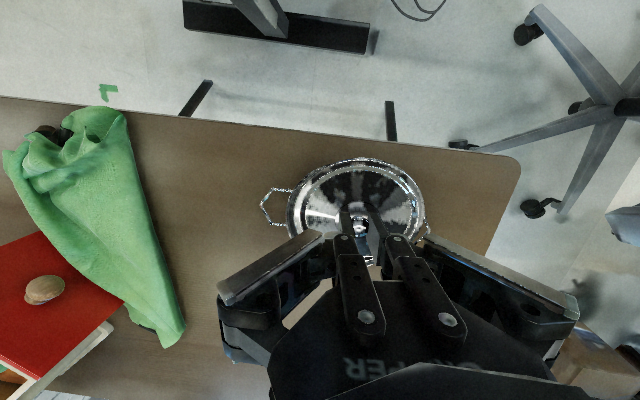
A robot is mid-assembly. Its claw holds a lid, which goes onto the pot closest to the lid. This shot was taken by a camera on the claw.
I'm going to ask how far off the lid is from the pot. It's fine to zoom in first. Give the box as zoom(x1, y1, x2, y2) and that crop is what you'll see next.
zoom(230, 100, 460, 330)
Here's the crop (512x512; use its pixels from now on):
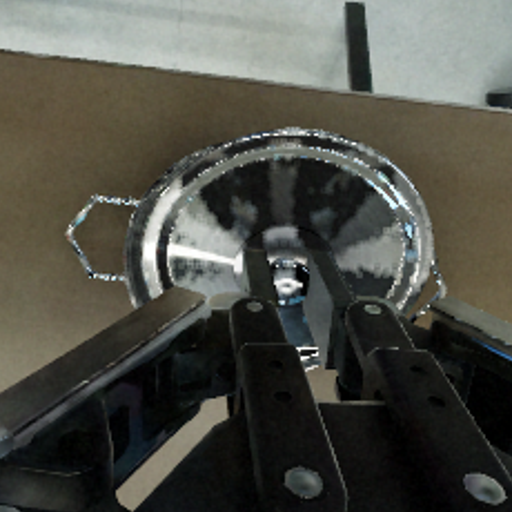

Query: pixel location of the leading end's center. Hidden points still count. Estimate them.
(283, 262)

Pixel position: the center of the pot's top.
(254, 270)

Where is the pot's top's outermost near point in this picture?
(236, 138)

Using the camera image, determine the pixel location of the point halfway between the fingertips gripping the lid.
(283, 276)

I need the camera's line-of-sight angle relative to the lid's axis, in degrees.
35°

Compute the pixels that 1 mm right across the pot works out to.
2.7

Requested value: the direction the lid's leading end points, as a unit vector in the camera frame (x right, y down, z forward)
[0.07, -0.51, 0.86]

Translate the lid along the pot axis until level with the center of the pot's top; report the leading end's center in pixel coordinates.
(280, 250)

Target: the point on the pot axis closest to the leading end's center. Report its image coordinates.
(255, 282)

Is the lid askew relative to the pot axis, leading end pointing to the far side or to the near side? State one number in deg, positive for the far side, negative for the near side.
-9

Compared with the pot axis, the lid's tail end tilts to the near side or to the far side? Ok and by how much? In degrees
far side, 9°

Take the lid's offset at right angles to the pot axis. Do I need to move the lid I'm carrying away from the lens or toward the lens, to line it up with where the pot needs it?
I need to move it away from the lens.

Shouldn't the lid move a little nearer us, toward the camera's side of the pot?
No

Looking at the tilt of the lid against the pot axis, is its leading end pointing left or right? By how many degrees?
right, 1°
